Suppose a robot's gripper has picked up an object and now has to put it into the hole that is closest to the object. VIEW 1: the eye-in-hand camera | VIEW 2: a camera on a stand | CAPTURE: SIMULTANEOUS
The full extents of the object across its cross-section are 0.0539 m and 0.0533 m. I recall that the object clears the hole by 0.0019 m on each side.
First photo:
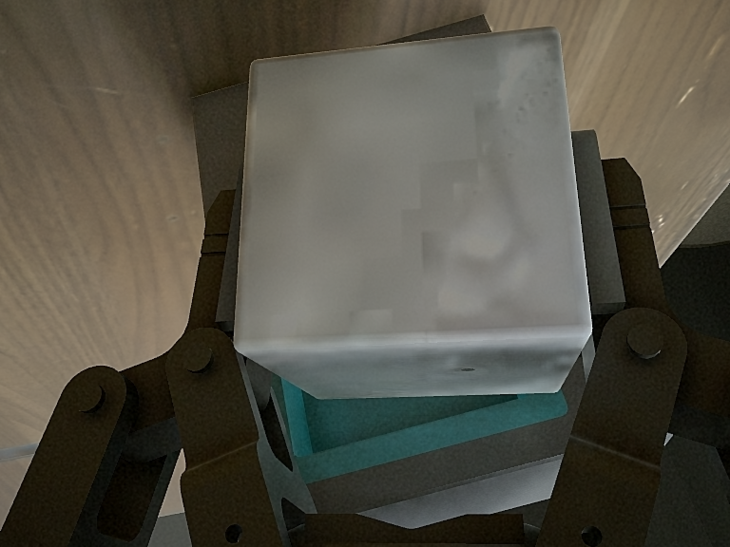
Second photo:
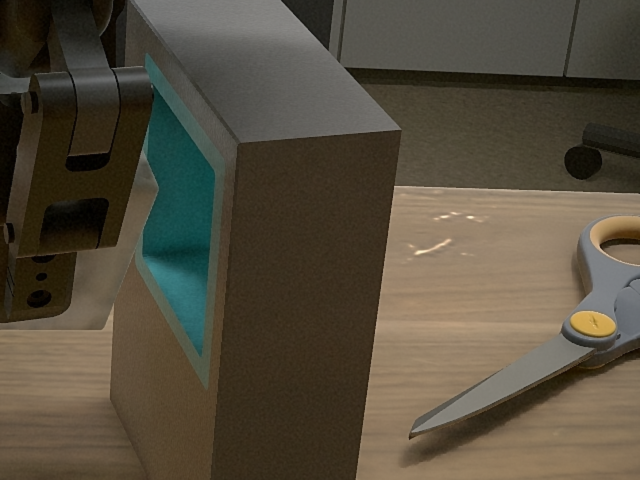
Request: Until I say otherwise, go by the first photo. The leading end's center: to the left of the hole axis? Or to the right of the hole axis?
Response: Right
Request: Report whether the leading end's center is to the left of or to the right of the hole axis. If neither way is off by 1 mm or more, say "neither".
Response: Right
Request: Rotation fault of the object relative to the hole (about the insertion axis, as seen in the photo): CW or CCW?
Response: CW
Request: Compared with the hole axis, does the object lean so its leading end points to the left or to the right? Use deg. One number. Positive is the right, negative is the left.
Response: 3
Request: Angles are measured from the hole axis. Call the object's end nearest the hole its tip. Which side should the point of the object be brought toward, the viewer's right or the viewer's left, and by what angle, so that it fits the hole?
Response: The viewer's left, 3°
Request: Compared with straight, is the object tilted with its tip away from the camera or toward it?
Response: It's tilted with its tip away from the camera.
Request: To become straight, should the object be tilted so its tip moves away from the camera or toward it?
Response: It should be tilted so its tip moves toward the camera.
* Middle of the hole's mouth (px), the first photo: x=385, y=320
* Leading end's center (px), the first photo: x=430, y=281
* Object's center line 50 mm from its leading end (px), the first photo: x=403, y=190
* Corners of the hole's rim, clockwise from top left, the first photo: x=261, y=258, x=462, y=203, x=532, y=394, x=294, y=458
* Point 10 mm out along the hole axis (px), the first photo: x=379, y=303
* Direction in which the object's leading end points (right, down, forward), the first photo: [0.18, 0.31, 0.93]
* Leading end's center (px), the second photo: x=106, y=196
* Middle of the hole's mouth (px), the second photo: x=175, y=217
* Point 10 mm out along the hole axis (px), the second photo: x=141, y=221
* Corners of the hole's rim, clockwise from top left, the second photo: x=151, y=81, x=215, y=172, x=201, y=359, x=141, y=256
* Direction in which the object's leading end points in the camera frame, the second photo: [0.87, 0.03, 0.49]
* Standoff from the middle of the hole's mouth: 16.4 mm
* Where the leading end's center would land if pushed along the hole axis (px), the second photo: x=162, y=191
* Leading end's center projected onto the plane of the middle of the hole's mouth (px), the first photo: x=435, y=312
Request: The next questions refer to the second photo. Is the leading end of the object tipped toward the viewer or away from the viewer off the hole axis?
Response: Away
